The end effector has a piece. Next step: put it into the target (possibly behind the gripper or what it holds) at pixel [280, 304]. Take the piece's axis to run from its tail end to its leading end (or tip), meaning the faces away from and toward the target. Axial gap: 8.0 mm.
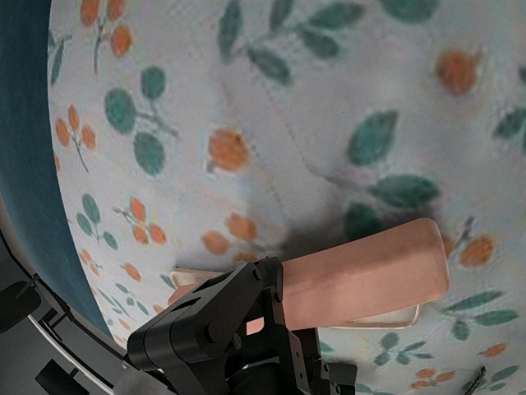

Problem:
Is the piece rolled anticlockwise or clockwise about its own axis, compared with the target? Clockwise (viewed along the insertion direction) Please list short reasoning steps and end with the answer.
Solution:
Across its leading end, its midline runs from (187, 306) to (442, 246)
Matched to the target, that would run from (170, 279) to (442, 286)
So it's rolled about 17° anticlockwise
Final answer: Anticlockwise

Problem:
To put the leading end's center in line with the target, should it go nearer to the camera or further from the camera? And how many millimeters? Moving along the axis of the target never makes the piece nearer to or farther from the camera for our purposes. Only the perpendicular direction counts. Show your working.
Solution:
Leading end at (286, 290), target at (280, 304)
Gap along the axis ≈ 8.0 mm
Pushed straight in, it lands at (289, 282)
Its miss has a component of 24.4 px nearer to the camera
Scale that way ≈ 0.88 px/mm
Offset = 24.4 / 0.88 = 27.7 mm
Final answer: Further, 27.7 mm

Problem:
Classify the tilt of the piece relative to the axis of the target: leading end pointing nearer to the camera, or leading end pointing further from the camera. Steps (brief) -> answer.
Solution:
If it were straight, the piece would be seen about 50° from end-on
It's seen about 46° from end-on
Its tail end leans 50 - 46 = 4° nearer to the camera, so its leading end points further from the camera
Final answer: Further
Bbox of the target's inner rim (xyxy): [168, 272, 423, 326]
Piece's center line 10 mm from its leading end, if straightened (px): (282, 301)
